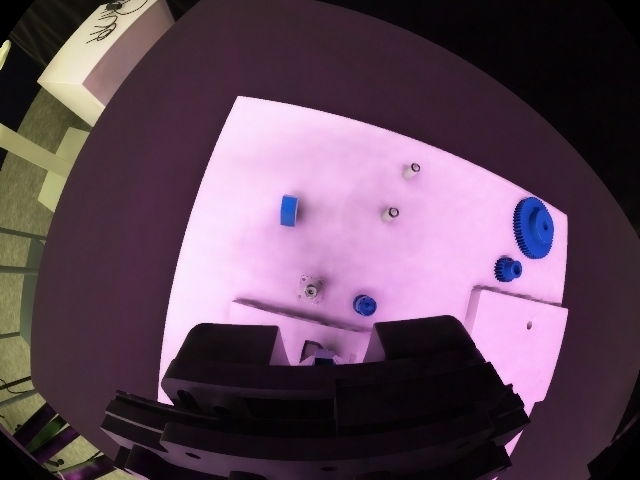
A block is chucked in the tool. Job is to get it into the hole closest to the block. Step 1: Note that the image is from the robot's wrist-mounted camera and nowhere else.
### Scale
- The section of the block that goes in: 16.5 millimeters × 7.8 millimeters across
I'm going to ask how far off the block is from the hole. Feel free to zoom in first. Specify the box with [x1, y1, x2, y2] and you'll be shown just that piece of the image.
[270, 310, 370, 410]
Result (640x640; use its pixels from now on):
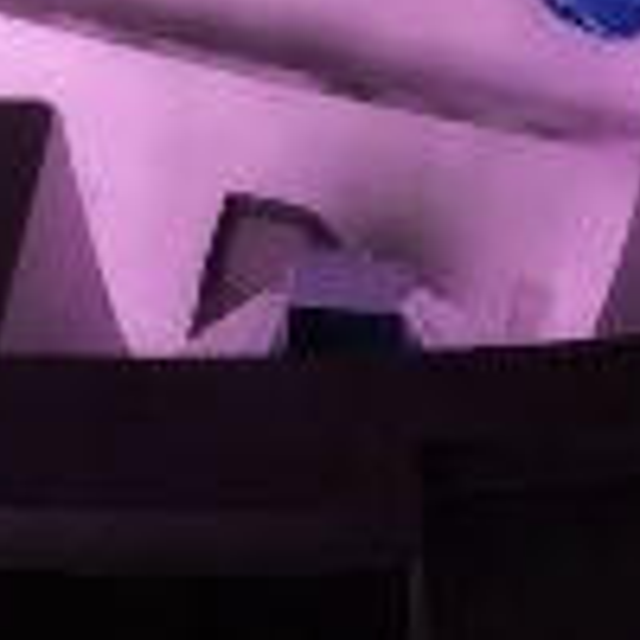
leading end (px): x=339, y=320
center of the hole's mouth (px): x=266, y=301
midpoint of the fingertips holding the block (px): x=335, y=325
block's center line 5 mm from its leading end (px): x=340, y=336
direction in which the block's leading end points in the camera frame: [-0.01, 0.12, 0.99]
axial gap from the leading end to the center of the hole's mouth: 1.5 mm
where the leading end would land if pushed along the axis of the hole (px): x=338, y=315

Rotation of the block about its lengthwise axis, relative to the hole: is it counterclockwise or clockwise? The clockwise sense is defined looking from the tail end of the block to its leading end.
counterclockwise

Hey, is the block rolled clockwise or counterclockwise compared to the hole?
counterclockwise

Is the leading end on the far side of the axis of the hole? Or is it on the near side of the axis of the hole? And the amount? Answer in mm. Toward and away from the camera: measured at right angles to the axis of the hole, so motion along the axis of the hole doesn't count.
far side, 3.2 mm

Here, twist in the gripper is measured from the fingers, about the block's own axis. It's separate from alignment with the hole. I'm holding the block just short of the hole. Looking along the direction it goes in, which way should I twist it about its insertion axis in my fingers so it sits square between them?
Counterclockwise

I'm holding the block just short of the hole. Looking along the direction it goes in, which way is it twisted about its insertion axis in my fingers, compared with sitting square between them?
Clockwise
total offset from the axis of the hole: 7.9 mm
